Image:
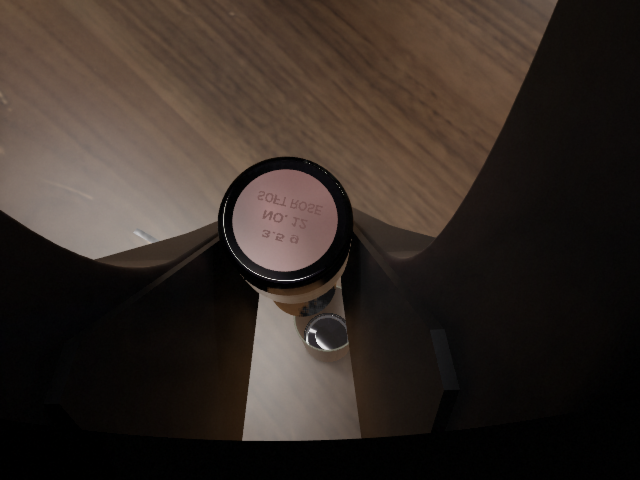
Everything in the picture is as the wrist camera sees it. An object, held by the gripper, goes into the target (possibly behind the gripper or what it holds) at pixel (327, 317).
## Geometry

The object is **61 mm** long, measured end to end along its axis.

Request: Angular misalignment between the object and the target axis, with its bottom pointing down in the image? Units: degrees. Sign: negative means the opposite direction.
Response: -3
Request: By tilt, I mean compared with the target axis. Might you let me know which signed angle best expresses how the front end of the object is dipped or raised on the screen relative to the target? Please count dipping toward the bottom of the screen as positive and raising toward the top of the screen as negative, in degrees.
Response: -3°
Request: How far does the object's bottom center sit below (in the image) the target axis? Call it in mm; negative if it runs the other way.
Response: -4.2
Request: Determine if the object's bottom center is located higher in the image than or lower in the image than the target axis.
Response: Higher
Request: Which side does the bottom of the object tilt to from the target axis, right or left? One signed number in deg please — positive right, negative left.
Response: 0
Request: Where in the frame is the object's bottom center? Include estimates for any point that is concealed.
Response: (302, 282)
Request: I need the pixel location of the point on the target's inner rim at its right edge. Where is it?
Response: (359, 317)
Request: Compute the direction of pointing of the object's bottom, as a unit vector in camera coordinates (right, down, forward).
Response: [0.01, 0.21, 0.98]
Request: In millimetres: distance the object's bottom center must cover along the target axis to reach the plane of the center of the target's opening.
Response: Hard to tell from nearly end-on: probably 17 to 35 mm. A side view would settle it.
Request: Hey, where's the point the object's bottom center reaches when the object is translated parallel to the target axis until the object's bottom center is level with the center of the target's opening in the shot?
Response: (306, 302)
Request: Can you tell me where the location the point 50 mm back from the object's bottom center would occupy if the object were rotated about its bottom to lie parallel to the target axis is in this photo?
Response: (287, 221)
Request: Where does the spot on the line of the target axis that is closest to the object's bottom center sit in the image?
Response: (326, 300)
